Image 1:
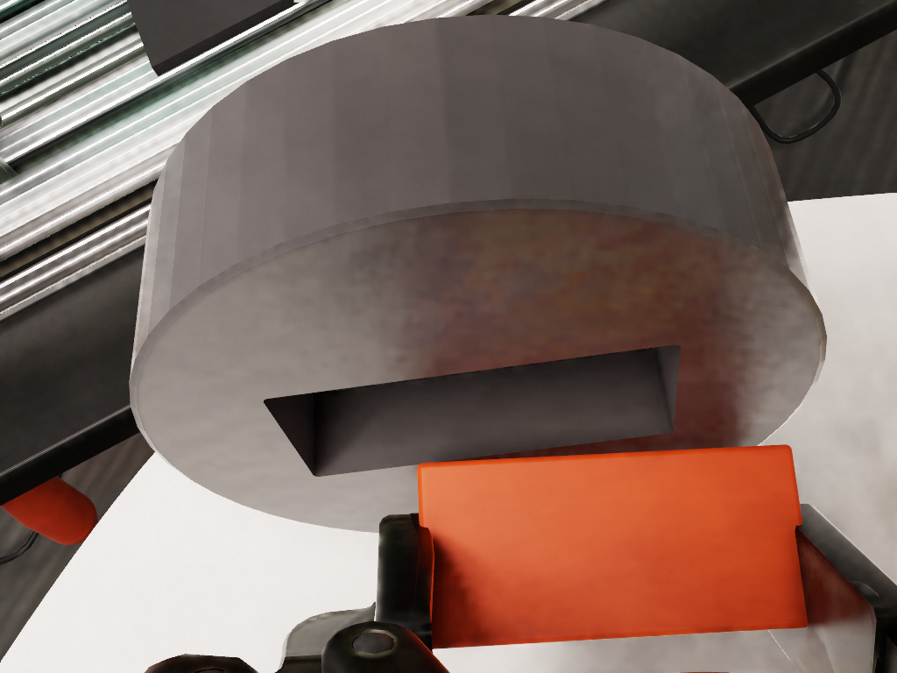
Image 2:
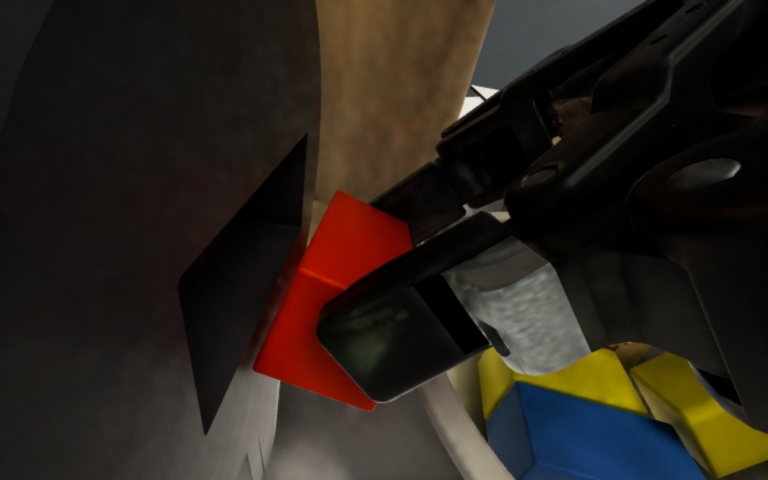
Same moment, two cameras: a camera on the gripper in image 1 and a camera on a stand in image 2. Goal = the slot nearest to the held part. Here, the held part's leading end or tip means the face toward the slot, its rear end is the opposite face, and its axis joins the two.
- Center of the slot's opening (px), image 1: (479, 417)
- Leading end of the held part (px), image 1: (592, 464)
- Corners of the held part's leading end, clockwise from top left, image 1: (416, 462), (793, 443), (740, 467), (417, 483)
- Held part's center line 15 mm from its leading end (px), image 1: (600, 555)
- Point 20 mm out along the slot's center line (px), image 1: (490, 537)
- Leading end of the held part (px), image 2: (304, 256)
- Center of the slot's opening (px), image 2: (270, 241)
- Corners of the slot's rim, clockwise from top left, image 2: (307, 131), (301, 229), (204, 438), (176, 281)
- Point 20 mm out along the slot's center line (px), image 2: (367, 257)
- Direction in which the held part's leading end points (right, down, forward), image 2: [-0.89, -0.41, -0.18]
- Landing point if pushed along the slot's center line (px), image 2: (289, 254)
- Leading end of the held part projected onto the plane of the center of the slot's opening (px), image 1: (588, 442)
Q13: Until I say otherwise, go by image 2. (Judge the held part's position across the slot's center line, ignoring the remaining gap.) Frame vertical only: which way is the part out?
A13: Toward the bottom
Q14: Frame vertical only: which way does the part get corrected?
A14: Toward the top
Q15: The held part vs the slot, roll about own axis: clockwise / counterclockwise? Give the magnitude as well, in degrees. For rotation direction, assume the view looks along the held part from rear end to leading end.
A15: 9 degrees clockwise
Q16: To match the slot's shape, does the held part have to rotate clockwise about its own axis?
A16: No
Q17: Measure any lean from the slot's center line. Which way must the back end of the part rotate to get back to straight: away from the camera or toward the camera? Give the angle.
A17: Toward the camera, 7°
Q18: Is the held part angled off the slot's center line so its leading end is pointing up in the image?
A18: Yes
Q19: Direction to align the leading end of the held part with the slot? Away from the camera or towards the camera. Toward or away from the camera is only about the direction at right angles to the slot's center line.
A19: Towards
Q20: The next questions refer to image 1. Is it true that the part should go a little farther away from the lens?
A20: No
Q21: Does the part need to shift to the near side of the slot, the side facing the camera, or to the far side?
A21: near
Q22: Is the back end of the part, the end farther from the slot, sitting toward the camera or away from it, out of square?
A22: Away from it
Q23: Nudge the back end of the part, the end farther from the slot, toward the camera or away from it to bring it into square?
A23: Toward the camera
